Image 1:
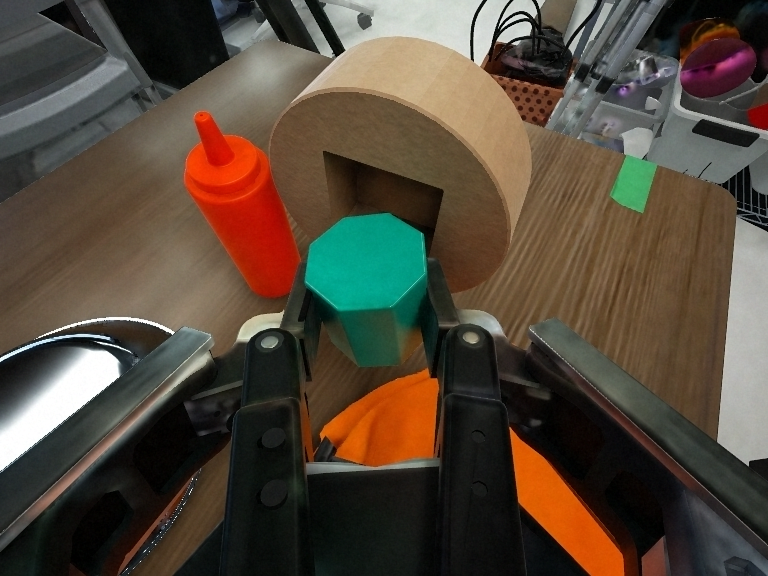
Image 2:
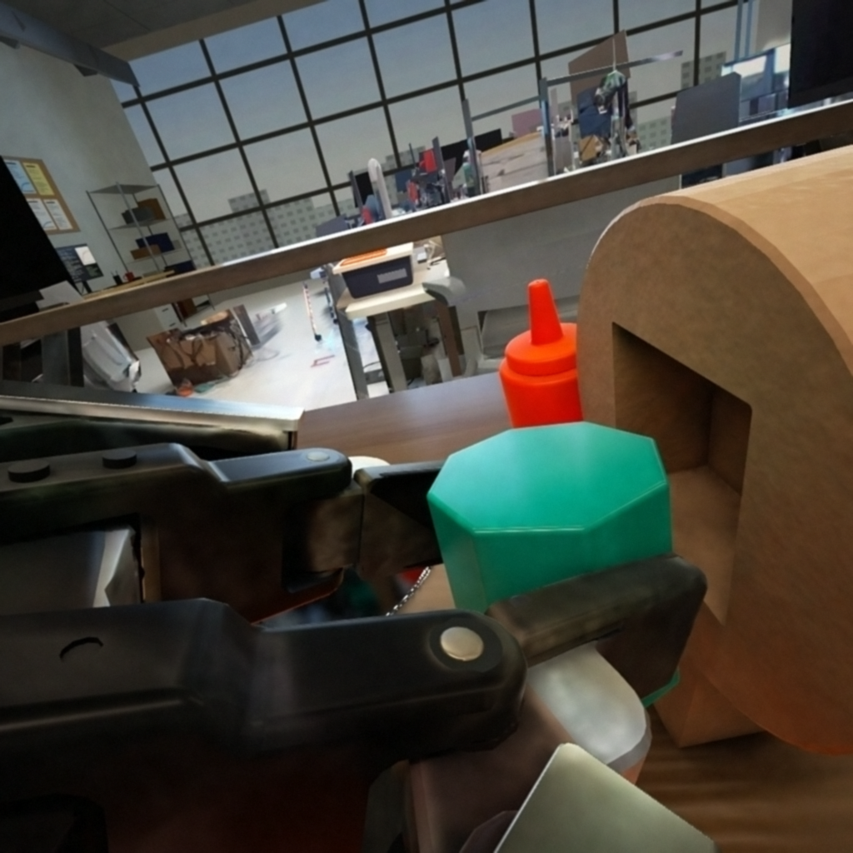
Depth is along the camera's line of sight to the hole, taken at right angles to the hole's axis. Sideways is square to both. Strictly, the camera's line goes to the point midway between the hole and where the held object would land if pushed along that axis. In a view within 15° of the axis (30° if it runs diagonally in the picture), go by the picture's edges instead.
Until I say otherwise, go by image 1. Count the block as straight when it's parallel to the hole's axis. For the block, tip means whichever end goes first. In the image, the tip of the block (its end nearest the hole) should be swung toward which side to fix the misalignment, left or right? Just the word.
right
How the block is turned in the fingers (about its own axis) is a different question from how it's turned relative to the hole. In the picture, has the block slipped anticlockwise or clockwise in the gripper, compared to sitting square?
anticlockwise
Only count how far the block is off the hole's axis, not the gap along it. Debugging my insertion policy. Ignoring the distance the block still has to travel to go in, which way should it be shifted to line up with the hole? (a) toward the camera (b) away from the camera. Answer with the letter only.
a
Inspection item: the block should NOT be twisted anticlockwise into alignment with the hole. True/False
True
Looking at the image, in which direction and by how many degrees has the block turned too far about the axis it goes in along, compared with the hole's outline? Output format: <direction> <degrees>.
counterclockwise 8
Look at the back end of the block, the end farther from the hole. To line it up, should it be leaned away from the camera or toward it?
Away
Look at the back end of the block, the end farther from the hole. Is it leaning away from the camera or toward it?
Toward it
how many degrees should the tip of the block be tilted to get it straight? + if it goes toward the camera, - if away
+13°
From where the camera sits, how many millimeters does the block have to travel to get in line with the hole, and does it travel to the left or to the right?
4.6 mm, to the left
